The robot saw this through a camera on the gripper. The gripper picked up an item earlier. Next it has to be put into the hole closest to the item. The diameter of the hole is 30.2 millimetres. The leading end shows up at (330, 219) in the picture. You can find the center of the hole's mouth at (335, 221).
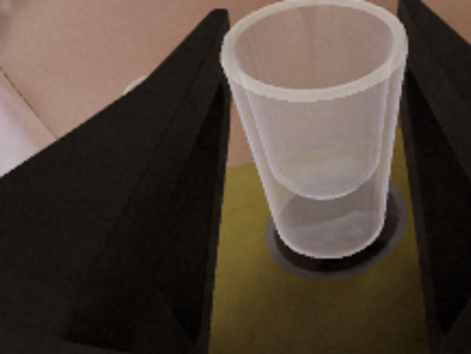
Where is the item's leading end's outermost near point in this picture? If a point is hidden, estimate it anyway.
(346, 258)
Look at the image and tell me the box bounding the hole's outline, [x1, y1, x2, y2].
[274, 176, 398, 272]
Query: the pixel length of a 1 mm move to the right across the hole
4.2
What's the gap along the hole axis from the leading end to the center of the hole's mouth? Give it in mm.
6 mm
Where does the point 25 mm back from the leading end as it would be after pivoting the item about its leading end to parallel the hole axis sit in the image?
(298, 147)
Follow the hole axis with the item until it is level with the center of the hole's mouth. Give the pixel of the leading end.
(336, 233)
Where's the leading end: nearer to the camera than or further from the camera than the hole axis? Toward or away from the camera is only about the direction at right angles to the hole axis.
nearer
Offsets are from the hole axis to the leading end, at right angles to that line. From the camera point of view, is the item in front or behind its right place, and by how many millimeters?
In front, 4 mm
